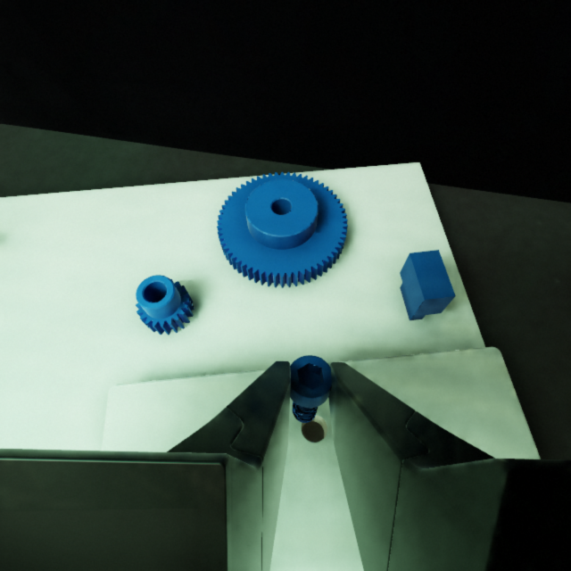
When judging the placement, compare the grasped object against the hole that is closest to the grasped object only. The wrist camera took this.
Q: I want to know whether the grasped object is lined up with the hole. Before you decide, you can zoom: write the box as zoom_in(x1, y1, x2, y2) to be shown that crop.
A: zoom_in(250, 350, 360, 460)
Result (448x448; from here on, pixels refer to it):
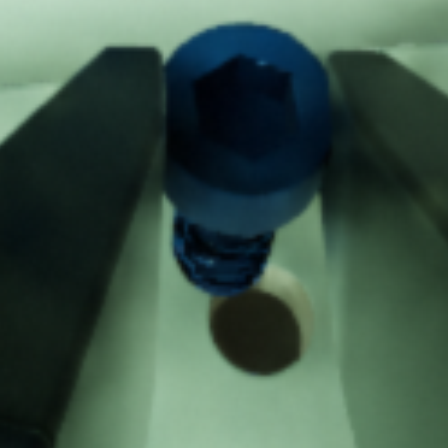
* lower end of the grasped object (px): (220, 245)
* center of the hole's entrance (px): (261, 318)
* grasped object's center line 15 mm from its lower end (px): (233, 178)
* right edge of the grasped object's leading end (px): (270, 246)
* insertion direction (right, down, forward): [0.02, 0.47, 0.88]
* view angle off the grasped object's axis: 19°
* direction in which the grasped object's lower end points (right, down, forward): [-0.02, 0.60, 0.80]
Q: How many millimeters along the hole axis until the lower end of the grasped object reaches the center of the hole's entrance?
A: Hard to tell from nearly end-on: roughly 7 to 22 mm. A look from the side would settle it.
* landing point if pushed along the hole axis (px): (217, 269)
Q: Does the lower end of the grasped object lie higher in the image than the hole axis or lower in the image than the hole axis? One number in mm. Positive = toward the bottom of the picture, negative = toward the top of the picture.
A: -4
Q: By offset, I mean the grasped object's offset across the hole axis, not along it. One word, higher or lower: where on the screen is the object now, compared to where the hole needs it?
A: higher
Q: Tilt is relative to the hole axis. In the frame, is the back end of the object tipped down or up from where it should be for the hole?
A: up
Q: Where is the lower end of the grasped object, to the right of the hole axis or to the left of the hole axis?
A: left
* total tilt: 9°
